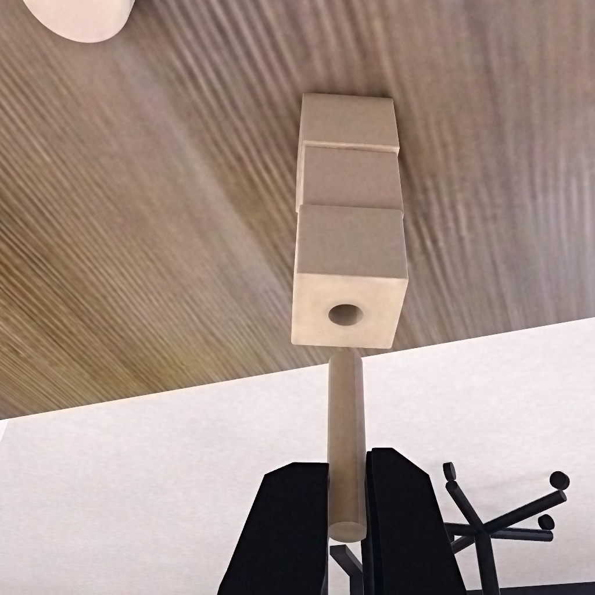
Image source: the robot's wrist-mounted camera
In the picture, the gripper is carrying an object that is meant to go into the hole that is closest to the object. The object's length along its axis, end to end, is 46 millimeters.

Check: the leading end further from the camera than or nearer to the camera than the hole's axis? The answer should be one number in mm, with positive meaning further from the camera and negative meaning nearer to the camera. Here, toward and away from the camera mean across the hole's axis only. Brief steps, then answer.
Leading end at (345, 361), hole at (345, 315)
Gap along the axis ≈ 15.2 mm
Pushed straight in, it lands at (344, 315)
Its miss has a component of 0.7 px nearer to the camera
Scale that way ≈ 2.3 px/mm
Offset = 0.7 / 2.3 = 0.3 mm
=> -0.3
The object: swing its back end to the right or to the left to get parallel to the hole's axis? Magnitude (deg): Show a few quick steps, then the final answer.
Leading end at (345, 361)
30 mm back along its center line: (346, 462)
If it were straight, that would be at (348, 472)
The difference has a component of 1.8 px to the left
At about 4.52 px/mm, that's 1.8 / 4.52 = 0.4 mm
Its back end leans asin(0.4 / 30) = 1° that way, so its leading end points to the right
=> right, 1°
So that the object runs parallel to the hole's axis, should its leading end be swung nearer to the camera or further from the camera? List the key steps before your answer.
If it were straight, the object would be seen about 56° from end-on
It's seen about 47° from end-on
Its back end leans 56 - 47 = 9° nearer to the camera, so its leading end points further from the camera
=> nearer
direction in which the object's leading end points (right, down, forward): [0.05, -0.66, 0.75]
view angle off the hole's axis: 52°
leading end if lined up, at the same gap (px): (347, 362)
